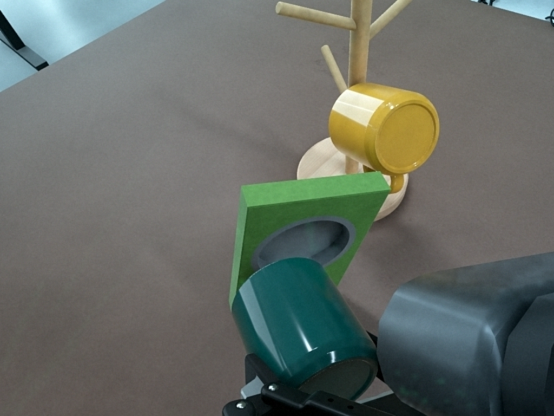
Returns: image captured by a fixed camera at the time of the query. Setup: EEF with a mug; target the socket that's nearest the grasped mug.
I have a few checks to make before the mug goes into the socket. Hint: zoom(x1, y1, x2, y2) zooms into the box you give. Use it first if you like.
zoom(120, 116, 420, 416)
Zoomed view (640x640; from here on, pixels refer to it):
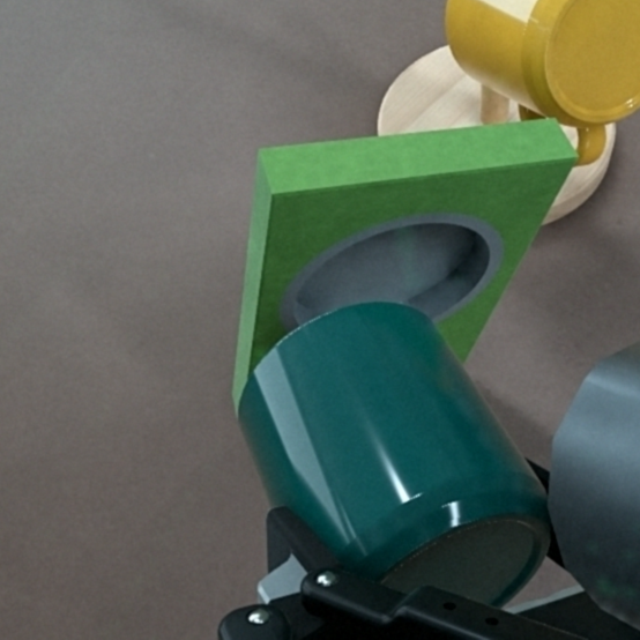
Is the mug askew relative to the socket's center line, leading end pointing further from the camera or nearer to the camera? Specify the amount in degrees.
13° further
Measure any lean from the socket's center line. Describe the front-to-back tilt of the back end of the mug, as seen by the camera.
Leaning toward the camera
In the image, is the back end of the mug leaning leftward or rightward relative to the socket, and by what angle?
Rightward, 9°
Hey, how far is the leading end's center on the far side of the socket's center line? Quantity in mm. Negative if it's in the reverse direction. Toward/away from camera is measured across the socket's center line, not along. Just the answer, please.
-16.9
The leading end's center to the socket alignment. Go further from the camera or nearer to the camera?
Further
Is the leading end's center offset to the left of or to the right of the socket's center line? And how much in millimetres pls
27.8 mm left
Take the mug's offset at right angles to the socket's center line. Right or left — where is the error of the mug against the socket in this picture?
Left
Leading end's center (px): (342, 384)
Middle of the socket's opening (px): (393, 286)
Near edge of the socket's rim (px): (379, 233)
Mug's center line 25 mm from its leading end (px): (374, 444)
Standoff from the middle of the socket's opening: 37.5 mm
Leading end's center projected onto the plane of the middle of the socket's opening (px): (313, 290)
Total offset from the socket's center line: 32.5 mm
